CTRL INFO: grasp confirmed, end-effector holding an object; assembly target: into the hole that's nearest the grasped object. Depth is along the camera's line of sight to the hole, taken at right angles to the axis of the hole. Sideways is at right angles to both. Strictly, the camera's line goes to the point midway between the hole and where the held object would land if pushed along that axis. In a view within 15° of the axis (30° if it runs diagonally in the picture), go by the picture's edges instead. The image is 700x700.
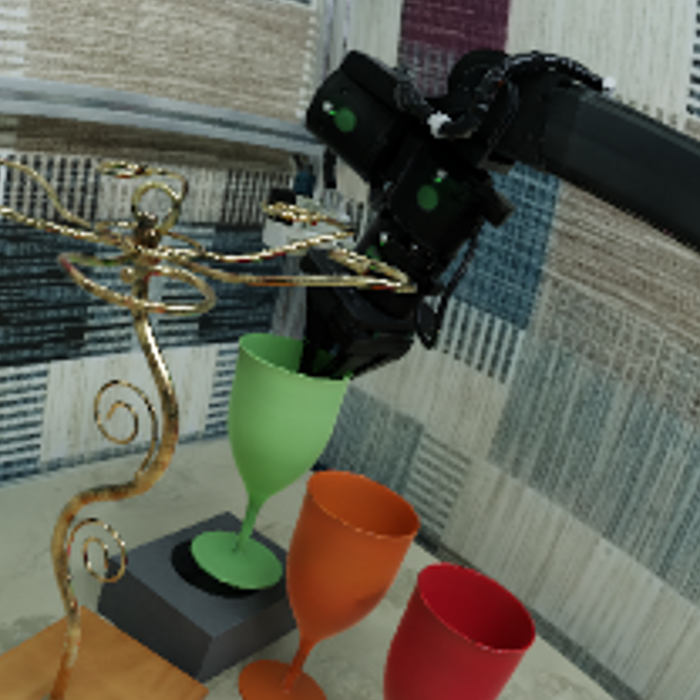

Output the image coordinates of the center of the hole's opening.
(216, 567)
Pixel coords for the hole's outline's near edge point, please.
(207, 593)
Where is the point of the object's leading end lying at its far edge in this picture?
(243, 538)
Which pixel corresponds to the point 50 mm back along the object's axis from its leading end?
(254, 503)
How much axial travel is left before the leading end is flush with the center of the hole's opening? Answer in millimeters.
Can't tell exactly from this far: roughly 0 to 42 mm. A closer look would settle it.
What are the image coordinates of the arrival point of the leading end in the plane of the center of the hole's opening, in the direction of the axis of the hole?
(231, 573)
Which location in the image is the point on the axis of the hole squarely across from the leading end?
(221, 554)
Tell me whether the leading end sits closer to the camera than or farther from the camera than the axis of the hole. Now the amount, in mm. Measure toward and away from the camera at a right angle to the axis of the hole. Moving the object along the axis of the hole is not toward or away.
Can't tell exactly from this view: somewhere between 12.0 mm closer and 9.0 mm farther. A closer look or another angle would help.
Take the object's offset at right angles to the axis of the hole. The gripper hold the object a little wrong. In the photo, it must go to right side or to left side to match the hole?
Left side
